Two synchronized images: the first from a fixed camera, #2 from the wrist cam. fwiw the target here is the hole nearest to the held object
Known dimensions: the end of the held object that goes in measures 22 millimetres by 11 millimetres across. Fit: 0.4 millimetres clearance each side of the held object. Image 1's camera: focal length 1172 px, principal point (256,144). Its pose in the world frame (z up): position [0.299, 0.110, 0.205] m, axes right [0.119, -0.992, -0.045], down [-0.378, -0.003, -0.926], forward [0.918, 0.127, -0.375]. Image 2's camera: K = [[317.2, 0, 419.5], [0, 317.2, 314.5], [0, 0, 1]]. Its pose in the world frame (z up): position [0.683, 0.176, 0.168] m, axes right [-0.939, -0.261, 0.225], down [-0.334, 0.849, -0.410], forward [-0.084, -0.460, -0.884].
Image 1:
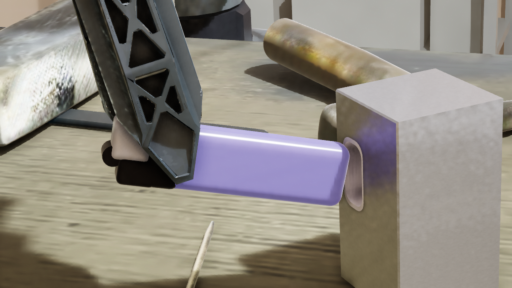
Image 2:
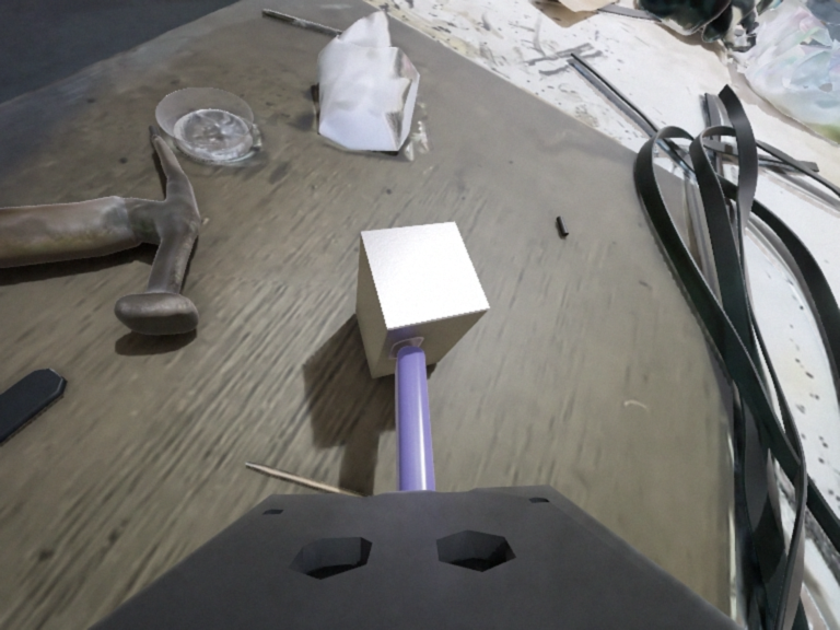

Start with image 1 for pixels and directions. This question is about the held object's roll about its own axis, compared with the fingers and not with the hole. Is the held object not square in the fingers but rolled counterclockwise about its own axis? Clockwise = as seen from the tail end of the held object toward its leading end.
no
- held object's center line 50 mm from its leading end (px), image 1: (202,158)
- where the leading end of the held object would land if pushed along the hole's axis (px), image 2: (406,348)
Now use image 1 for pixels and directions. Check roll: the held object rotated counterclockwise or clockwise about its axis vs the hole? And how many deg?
counterclockwise, 2°
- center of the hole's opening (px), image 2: (404,348)
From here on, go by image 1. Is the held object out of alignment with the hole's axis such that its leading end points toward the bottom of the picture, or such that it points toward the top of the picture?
down
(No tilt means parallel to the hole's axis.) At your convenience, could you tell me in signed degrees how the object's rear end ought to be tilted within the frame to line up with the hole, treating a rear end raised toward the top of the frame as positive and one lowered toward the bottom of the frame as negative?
-20°
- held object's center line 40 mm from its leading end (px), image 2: (413,457)
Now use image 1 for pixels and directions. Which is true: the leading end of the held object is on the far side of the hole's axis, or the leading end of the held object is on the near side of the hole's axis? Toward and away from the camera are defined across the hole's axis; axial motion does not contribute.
near side
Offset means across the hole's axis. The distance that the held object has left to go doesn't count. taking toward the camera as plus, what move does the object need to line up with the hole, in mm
-0.8 mm
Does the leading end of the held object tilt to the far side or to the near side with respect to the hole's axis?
near side
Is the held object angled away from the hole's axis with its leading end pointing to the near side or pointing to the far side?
near side
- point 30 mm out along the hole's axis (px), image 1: (275,193)
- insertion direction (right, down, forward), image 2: [-0.29, -0.90, 0.34]
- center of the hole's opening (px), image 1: (353,174)
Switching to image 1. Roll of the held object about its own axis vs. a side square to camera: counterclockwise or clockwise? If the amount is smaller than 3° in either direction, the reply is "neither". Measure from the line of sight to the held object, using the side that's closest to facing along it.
clockwise
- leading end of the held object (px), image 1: (344,175)
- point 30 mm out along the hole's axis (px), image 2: (425,419)
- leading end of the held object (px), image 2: (408,356)
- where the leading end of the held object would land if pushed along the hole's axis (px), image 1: (353,172)
